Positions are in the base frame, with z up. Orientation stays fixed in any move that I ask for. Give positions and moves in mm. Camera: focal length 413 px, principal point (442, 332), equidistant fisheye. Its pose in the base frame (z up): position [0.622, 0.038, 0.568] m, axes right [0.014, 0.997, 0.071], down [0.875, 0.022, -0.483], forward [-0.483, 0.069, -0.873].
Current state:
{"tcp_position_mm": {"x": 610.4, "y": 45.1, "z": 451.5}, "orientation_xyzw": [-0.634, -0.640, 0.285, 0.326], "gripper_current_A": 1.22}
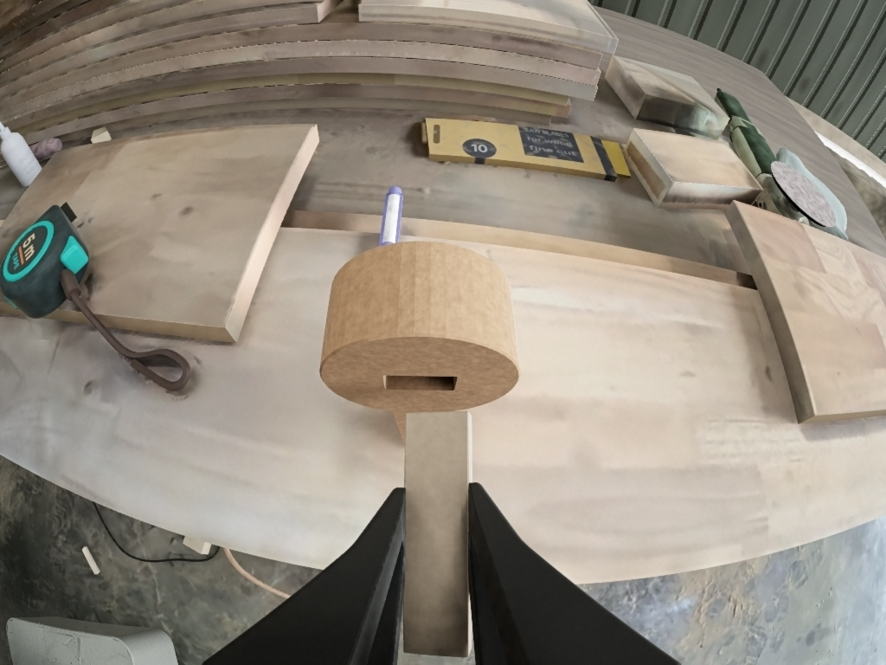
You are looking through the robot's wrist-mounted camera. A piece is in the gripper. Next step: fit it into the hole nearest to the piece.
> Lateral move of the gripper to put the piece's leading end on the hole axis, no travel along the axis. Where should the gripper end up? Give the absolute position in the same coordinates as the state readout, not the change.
{"x": 610.4, "y": 39.5, "z": 453.2}
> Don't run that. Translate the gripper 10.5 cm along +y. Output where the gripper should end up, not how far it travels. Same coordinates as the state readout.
{"x": 610.4, "y": 150.1, "z": 451.5}
